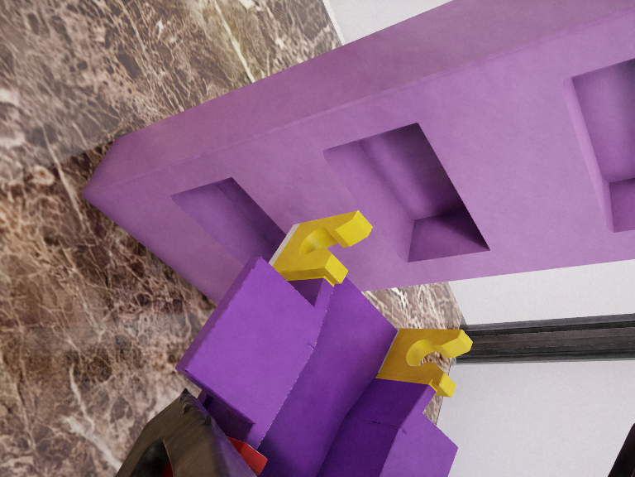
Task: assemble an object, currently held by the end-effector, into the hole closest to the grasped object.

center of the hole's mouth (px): (409, 203)
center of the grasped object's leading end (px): (383, 283)
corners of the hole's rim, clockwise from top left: (319, 151), (417, 122), (490, 250), (404, 263)
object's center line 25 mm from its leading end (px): (346, 354)
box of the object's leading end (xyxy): [291, 209, 473, 341]
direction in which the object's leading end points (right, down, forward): [0.46, -0.74, 0.48]
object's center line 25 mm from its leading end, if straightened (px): (368, 360)

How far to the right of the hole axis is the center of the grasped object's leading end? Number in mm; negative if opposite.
-4

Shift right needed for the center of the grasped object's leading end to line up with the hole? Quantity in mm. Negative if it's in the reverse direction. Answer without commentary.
4

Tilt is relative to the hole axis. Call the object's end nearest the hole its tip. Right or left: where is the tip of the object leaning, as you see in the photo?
right

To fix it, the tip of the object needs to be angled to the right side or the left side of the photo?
It needs to be angled to the left side.

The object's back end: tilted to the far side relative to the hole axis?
yes

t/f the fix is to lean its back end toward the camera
true

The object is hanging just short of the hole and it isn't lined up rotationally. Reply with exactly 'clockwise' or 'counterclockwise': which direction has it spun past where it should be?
counterclockwise

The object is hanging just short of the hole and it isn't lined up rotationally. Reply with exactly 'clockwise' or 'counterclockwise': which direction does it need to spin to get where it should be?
clockwise

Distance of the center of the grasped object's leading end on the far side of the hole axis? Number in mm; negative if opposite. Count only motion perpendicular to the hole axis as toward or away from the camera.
0
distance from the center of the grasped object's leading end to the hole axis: 4 mm
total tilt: 15°
